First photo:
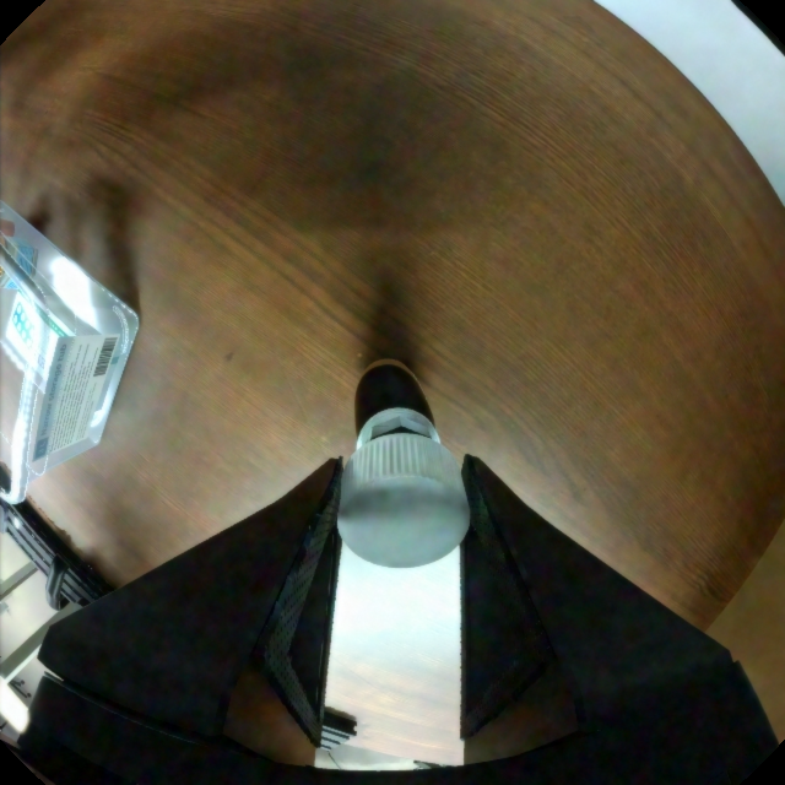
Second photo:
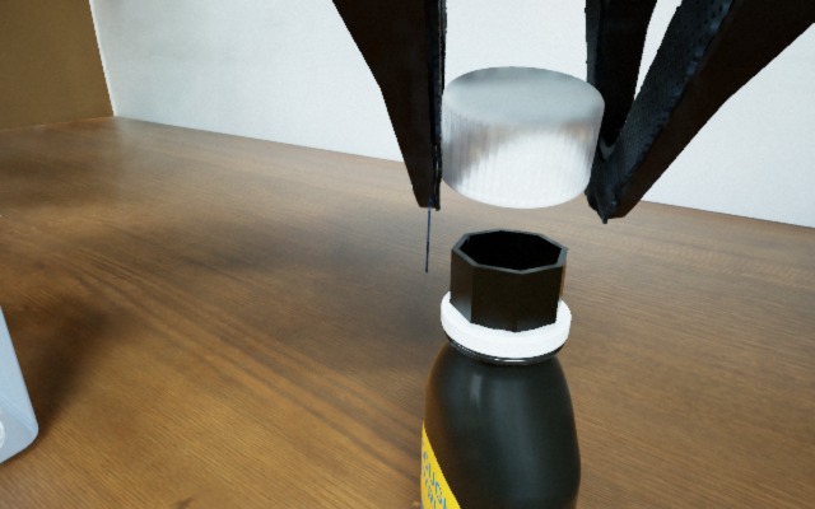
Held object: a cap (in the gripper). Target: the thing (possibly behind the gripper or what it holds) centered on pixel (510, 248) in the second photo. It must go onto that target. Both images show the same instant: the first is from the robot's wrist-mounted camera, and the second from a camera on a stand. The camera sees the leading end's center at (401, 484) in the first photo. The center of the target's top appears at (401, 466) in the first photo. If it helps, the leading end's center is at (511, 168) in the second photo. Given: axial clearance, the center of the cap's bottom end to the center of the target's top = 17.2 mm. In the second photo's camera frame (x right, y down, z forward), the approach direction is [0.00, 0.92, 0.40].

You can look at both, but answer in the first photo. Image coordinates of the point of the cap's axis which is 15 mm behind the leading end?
(404, 525)

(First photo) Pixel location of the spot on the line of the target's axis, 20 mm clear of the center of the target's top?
(405, 494)

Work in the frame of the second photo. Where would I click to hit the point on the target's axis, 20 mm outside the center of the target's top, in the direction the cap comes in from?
(518, 157)

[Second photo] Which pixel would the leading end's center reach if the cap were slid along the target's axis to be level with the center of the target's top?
(505, 245)

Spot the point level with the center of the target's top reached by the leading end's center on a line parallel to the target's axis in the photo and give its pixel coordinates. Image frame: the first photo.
(398, 461)

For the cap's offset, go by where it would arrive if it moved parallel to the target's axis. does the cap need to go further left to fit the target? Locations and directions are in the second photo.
no

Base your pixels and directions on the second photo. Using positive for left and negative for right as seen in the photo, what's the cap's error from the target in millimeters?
+1.1 mm

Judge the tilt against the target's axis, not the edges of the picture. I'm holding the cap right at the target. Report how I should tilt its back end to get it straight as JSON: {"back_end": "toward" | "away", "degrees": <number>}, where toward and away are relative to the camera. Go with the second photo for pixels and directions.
{"back_end": "away", "degrees": 14}

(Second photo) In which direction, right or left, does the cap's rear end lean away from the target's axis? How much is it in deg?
right, 3 deg

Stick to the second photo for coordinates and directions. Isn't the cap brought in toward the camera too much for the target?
No

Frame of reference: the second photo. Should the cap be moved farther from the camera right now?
No

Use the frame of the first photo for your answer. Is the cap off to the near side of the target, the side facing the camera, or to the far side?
near

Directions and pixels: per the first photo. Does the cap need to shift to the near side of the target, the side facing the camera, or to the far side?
far
